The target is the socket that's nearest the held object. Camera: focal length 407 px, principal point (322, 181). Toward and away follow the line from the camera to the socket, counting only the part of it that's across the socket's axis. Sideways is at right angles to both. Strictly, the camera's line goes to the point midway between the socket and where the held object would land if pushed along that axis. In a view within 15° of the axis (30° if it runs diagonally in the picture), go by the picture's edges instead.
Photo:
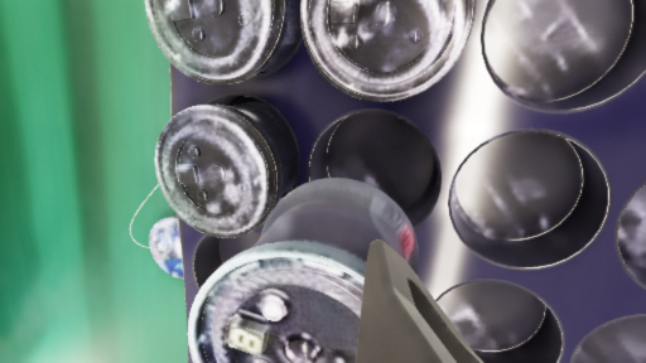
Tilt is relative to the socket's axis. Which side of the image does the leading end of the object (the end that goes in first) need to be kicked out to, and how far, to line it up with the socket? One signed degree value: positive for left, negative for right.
-3.5°

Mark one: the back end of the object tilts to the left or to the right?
right

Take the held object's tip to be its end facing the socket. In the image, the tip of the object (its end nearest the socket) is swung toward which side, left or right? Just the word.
left

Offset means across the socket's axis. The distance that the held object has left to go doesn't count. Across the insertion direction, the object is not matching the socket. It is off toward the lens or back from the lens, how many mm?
Back from the lens, 21 mm.

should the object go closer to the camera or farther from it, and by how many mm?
closer to the camera, 21 mm

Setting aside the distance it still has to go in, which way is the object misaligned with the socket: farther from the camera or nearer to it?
Farther
